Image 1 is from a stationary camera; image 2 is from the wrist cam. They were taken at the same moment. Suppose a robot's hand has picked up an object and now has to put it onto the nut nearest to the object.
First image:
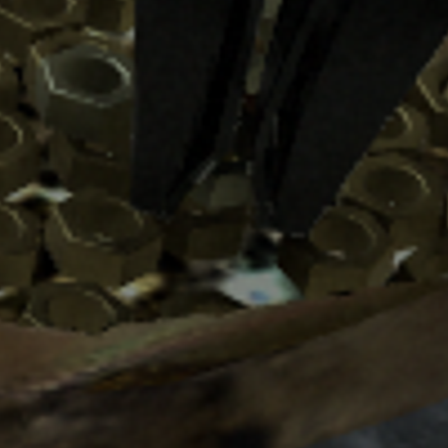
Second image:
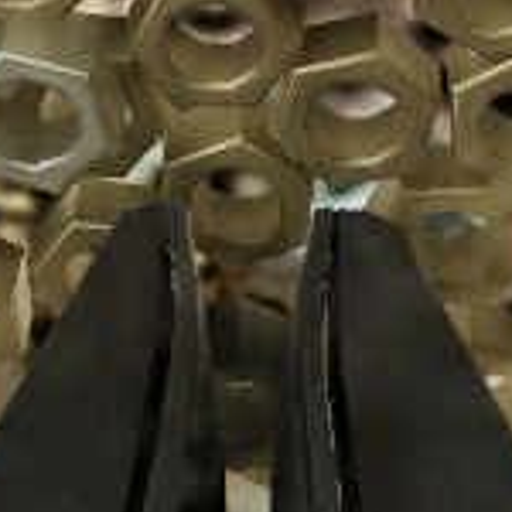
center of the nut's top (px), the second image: (235, 208)
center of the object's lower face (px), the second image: (239, 352)
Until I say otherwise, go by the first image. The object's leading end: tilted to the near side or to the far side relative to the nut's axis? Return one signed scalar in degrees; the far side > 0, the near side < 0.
+7
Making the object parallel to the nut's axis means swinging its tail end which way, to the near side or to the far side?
far side
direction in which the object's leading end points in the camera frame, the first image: [-0.17, 0.69, 0.71]
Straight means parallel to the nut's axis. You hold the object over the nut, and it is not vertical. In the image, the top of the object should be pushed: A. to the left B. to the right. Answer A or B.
A
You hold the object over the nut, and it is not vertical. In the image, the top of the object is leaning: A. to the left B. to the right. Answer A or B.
B
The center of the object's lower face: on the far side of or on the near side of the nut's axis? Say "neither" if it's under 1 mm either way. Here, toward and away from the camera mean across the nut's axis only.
near side
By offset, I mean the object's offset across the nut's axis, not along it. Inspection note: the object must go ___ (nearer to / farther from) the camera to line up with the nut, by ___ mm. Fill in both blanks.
Farther from, 4 mm
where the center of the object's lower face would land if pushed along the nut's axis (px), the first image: (202, 227)
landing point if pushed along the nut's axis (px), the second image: (246, 273)
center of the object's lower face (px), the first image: (214, 171)
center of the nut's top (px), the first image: (201, 193)
